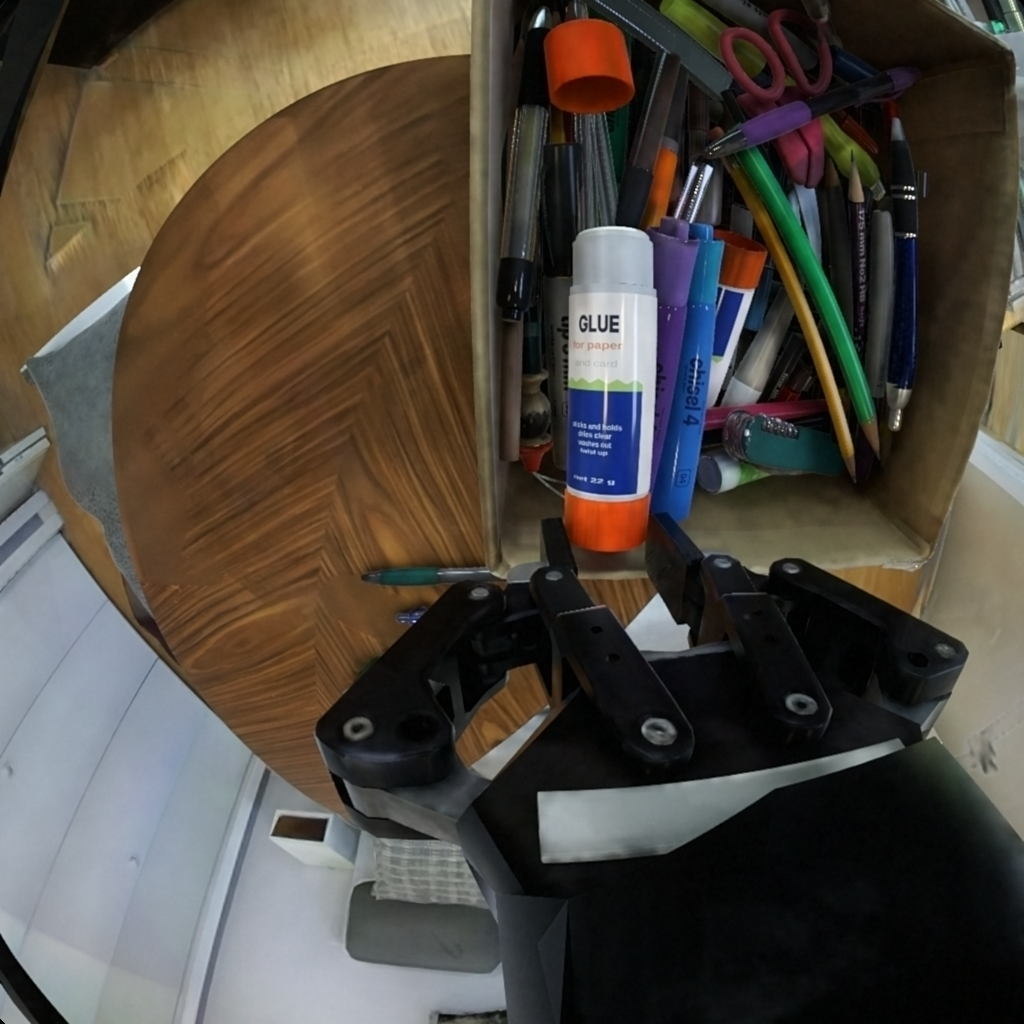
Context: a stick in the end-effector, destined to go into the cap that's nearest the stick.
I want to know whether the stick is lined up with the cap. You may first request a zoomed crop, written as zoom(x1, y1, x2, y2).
zoom(390, 0, 910, 520)
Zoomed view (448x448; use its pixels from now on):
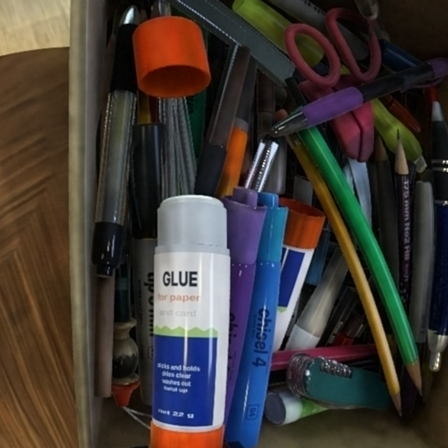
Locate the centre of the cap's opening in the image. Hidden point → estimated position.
(174, 82)
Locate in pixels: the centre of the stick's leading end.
(191, 202)
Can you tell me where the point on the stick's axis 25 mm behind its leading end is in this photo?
(193, 270)
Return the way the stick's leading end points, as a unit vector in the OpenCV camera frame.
[-0.02, -0.96, -0.28]
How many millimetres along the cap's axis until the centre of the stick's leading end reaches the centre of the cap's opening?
52.0 mm
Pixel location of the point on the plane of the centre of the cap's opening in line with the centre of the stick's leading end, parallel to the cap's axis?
(174, 82)
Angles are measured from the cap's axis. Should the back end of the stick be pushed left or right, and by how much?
Right, 4°
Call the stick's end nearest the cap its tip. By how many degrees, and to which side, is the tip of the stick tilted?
4° to the right
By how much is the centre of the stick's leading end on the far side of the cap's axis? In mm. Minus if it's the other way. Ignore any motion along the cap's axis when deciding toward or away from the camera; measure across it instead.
-0.2
